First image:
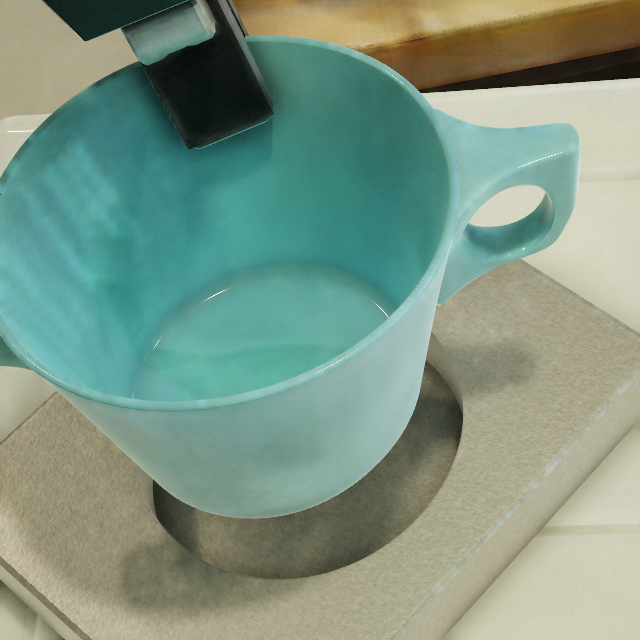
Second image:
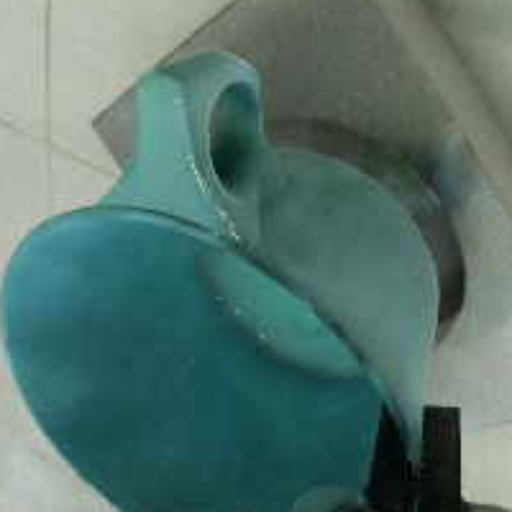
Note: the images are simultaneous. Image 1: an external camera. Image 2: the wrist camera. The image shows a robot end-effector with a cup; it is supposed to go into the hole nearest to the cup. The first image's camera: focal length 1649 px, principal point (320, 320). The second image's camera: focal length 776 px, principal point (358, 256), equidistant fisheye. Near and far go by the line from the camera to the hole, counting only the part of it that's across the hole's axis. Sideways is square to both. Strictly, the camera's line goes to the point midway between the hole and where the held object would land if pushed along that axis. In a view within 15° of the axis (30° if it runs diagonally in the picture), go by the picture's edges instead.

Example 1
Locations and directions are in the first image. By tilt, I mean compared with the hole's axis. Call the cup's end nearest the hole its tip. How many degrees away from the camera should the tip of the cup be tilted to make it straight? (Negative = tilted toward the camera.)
4.0°
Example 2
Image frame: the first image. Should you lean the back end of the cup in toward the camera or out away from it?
toward
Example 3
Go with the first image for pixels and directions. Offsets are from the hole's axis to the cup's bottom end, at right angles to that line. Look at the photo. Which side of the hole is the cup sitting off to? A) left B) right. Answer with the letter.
A
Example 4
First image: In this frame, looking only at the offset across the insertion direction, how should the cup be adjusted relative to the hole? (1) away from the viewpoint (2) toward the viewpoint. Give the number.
2
